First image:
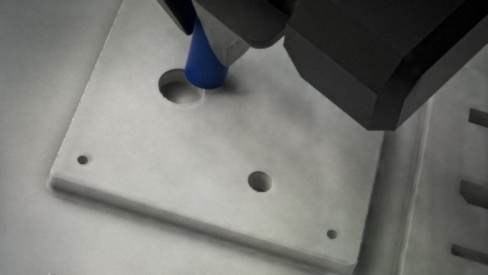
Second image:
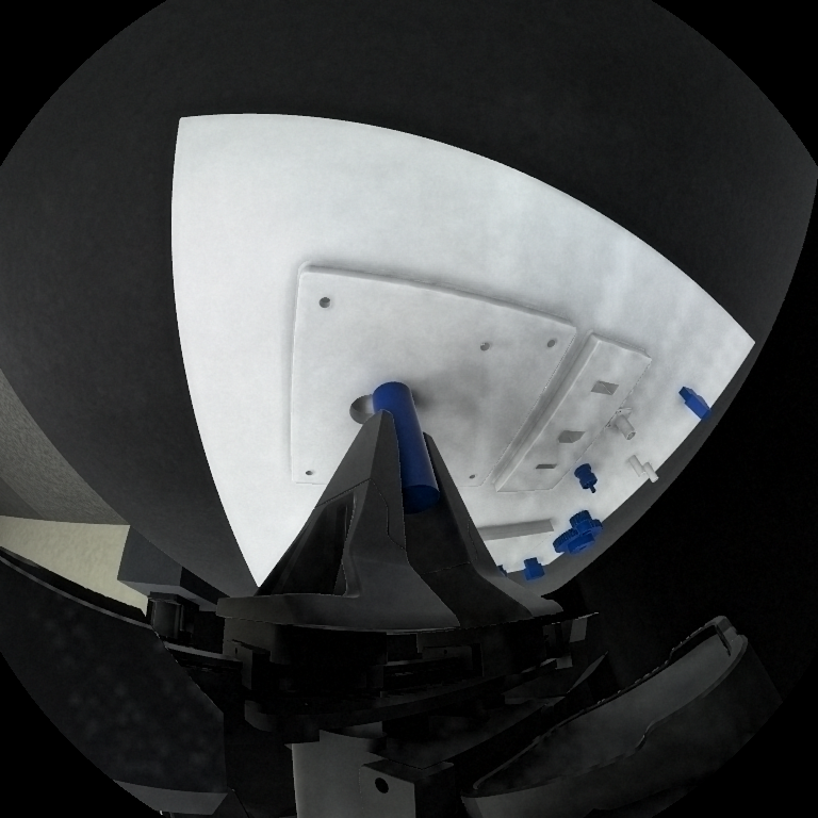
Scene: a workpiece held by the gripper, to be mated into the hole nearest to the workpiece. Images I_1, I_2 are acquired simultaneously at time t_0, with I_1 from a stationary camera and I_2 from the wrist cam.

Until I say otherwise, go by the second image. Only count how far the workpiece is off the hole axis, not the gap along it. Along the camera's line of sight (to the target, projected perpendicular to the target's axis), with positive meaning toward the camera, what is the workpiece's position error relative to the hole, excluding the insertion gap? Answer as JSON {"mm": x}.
{"mm": 6.2}
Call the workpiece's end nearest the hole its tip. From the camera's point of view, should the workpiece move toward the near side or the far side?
Toward the far side.
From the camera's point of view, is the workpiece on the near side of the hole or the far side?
The near side.
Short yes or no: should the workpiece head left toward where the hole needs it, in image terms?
Yes
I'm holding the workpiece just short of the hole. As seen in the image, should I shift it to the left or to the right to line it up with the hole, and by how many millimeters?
To the left, 9.2 mm
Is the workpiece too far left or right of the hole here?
right
